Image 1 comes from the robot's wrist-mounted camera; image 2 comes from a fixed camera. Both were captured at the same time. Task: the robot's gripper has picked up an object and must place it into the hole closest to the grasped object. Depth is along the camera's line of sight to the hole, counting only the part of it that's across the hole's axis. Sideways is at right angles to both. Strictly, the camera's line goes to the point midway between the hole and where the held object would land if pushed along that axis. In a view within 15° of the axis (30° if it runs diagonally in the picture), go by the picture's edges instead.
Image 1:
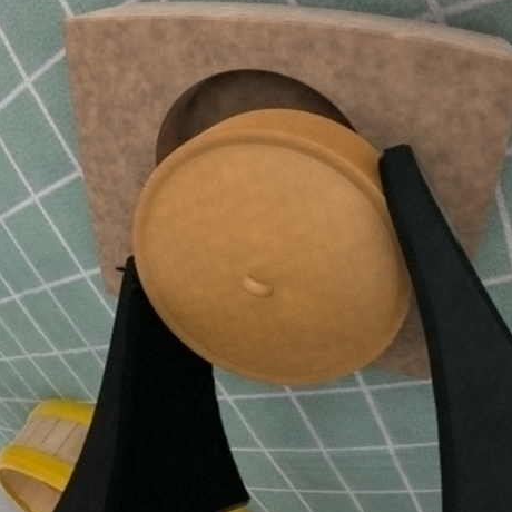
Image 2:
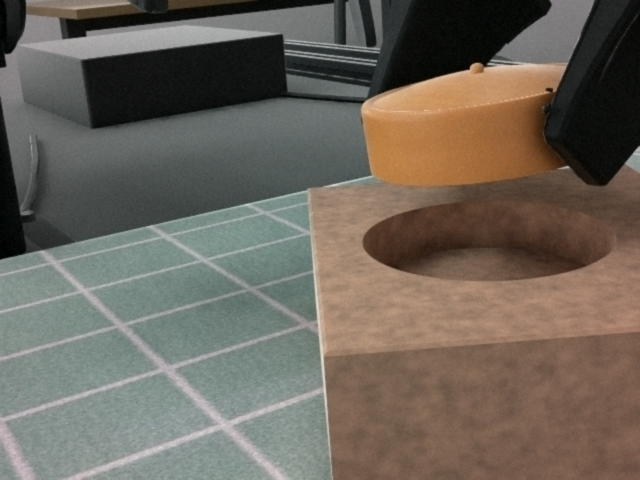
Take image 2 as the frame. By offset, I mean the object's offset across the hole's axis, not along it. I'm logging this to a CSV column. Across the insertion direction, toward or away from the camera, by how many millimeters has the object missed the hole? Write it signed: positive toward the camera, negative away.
-13.7
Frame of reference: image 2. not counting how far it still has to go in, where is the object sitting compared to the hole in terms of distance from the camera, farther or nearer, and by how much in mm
farther, 13.7 mm
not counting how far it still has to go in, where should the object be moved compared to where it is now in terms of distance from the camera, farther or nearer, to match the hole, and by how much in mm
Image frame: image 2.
nearer, 13.7 mm
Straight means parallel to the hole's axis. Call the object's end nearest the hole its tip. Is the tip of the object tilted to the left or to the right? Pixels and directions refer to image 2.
The tip is tilted to the right.
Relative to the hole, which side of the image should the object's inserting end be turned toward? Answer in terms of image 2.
Left
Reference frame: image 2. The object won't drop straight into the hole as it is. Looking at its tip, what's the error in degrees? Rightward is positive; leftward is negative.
+6.2°
